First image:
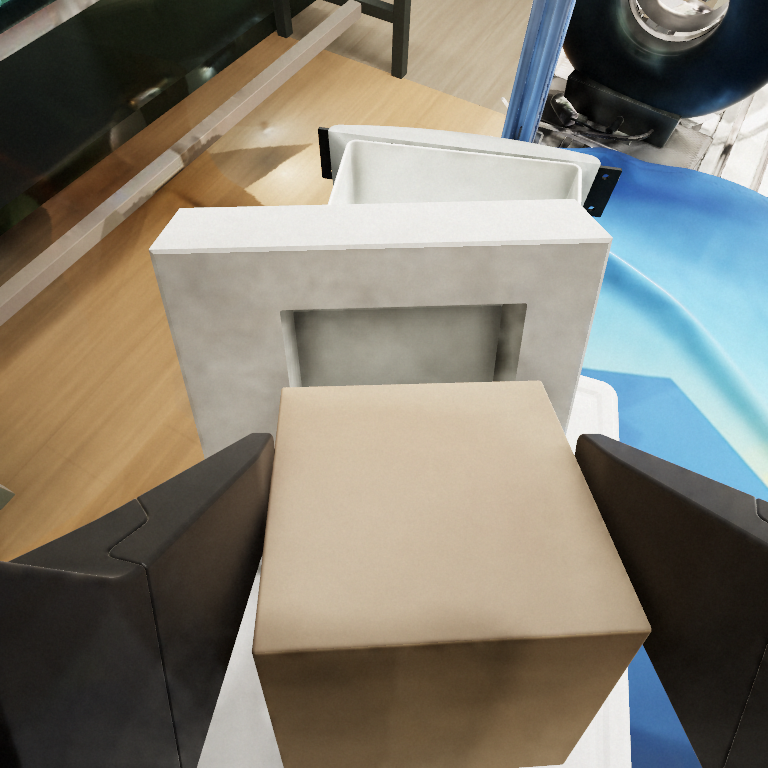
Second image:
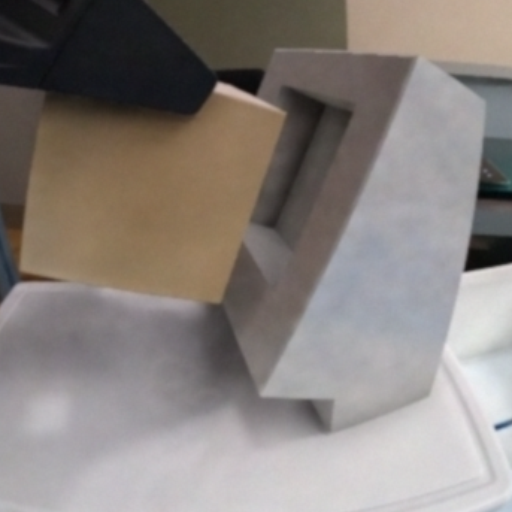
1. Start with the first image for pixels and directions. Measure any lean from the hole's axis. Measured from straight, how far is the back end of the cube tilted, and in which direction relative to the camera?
3.9°, away from the camera

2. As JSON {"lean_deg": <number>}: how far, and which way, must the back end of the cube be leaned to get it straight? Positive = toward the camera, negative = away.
{"lean_deg": 3.9}

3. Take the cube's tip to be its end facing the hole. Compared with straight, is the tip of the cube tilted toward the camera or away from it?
The tip is tilted 3.9° toward the camera.

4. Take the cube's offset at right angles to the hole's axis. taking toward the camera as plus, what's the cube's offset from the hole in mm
-8.3 mm

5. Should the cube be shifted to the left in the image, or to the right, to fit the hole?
It should be shifted to the right.

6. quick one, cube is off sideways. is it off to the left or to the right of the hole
to the left

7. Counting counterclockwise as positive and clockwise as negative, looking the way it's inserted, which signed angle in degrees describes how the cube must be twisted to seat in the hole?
1.5°

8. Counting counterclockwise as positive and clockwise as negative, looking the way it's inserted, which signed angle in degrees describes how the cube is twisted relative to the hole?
-1.5°

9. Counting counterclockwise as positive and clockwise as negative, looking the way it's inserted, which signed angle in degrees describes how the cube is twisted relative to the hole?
-1.5°
